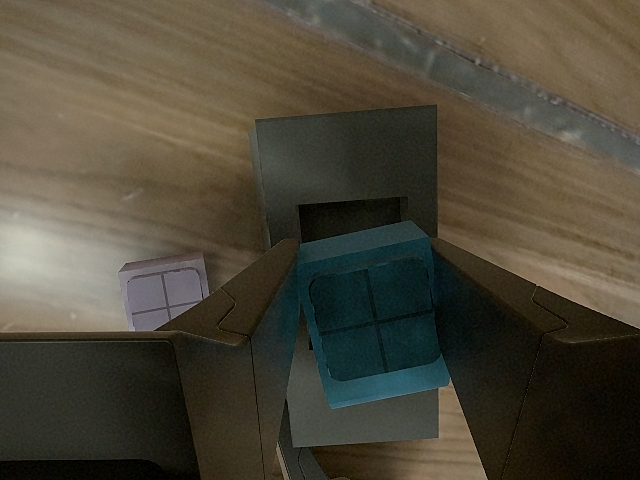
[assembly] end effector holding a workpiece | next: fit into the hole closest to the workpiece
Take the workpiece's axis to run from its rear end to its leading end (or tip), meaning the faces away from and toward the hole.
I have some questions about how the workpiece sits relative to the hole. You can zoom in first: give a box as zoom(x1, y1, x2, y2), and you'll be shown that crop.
zoom(130, 110, 500, 480)
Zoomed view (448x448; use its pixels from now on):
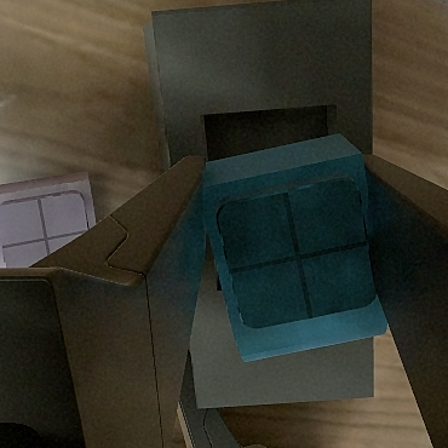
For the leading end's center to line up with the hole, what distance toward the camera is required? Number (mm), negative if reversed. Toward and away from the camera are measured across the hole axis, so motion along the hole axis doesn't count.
3.0
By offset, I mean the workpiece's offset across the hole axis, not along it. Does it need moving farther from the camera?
No.
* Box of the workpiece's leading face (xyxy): [201, 132, 373, 345]
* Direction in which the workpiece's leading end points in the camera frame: [-0.01, -0.24, 0.97]
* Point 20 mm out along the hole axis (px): [280, 232]
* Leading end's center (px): [290, 244]
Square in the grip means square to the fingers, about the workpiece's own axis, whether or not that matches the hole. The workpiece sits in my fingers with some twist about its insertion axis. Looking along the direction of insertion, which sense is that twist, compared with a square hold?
Counterclockwise
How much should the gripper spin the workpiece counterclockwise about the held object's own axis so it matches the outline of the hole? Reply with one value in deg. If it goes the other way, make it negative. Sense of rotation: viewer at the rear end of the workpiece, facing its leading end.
-8
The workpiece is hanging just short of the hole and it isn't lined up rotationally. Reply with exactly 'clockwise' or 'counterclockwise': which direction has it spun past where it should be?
counterclockwise
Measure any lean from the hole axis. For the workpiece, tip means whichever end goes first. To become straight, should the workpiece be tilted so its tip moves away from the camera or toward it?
It should be tilted so its tip moves toward the camera.
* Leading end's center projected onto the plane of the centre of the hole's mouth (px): [282, 211]
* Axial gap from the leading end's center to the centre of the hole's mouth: 21.5 mm
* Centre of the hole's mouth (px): [273, 202]
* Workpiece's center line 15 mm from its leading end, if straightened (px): [298, 276]
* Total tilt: 2°
